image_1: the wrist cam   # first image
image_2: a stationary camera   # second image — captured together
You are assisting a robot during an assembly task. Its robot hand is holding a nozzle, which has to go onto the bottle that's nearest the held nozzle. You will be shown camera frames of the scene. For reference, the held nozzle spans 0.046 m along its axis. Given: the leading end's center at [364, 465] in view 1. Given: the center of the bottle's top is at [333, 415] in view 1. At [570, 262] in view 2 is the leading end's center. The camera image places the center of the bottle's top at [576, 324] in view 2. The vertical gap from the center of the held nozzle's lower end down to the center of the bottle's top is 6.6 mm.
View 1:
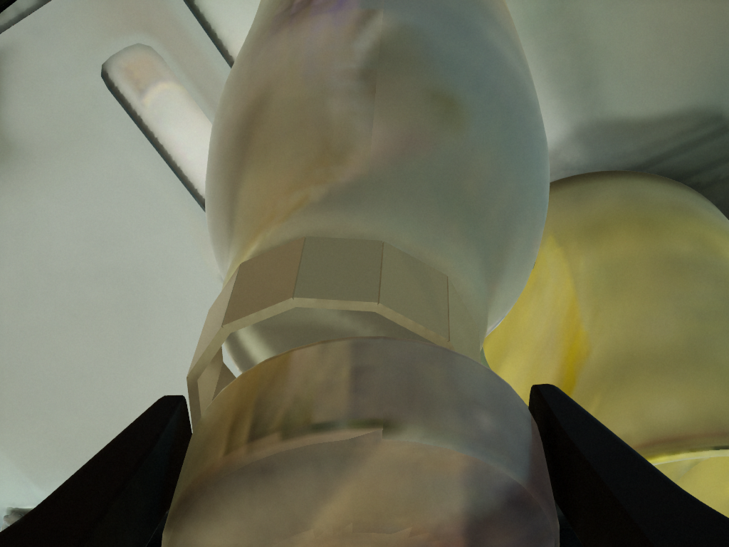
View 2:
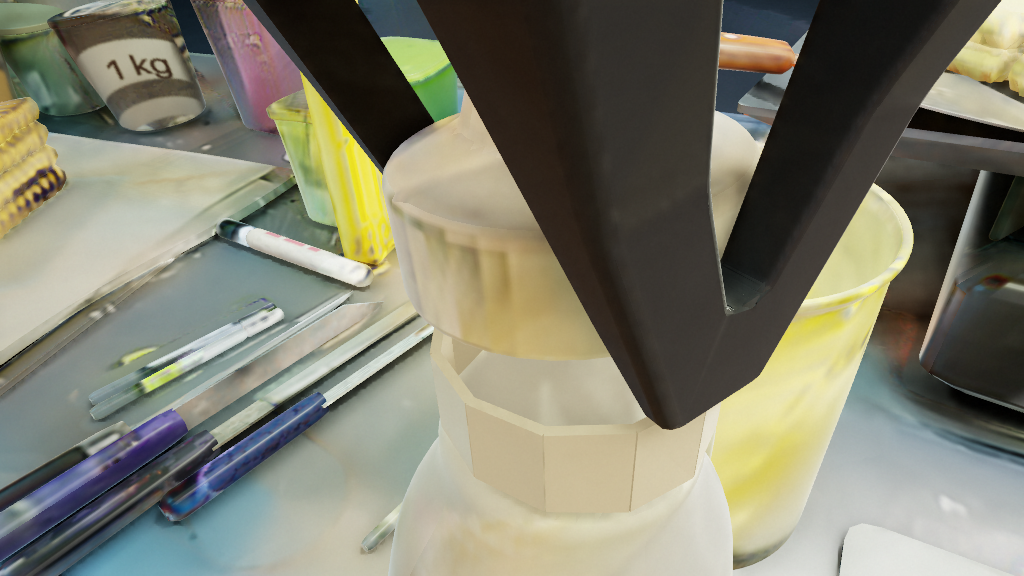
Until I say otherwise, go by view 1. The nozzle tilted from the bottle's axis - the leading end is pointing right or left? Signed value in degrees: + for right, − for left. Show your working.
Leading end at [364, 465]
10 mm back along its center line: [366, 527]
If it were straight, that would be at [358, 530]
The difference has a component of 7.0 px right
At about 8.6 px/mm, that's 7.0 / 8.6 = 0.8 mm
Its back end leans asin(0.8 / 10) = 5° that way, so its leading end points left
Answer: -5
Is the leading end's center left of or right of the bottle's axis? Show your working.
Leading end at [364, 465], bottle at [333, 415]
Gap along the axis ≈ 6.6 mm
Pushed straight on, it lands at [367, 427]
Its miss has a component of 34.4 px right
Scale that way ≈ 7.62 px/mm
Offset = 34.4 / 7.62 = 4.5 mm
Answer: right
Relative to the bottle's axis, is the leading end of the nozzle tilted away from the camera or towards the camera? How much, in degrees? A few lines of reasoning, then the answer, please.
If it were straight, the nozzle would be seen about 48° from end-on
It's seen about 44° from end-on
Its back end leans 48 - 44 = 4° towards the camera, so its leading end points away from the camera
Answer: 4° away
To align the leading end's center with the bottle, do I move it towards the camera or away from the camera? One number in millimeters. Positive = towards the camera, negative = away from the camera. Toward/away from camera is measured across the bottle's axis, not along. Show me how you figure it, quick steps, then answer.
View 1: leading end at [364, 465], bottle at [333, 415]
View 2: leading end at [570, 262], bottle at [576, 324]
Let g be the gap along the axis, d the offset away from view 1's camera, and s the offset to the right in view 1
s ≈ 4.5 mm
In view 1 it looks 5.8 mm out along the axis: 0.71 g + 0.71 d - 0.02 s = 5.8
In view 2 it looks -0.9 mm across the axis (right is positive): 0.85 d - 0.53 s = -0.9
Solving: g = 6.5 mm, d = 1.7 mm
Answer: 1.7
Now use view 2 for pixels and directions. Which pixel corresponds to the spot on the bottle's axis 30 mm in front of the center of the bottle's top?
[579, 101]
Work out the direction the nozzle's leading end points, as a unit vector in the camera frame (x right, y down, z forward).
[0.15, 0.82, 0.55]
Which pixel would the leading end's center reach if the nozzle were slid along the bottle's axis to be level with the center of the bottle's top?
[570, 302]
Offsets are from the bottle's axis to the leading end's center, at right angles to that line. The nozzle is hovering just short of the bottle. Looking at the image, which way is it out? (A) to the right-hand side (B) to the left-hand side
B
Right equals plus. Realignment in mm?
0.9 mm
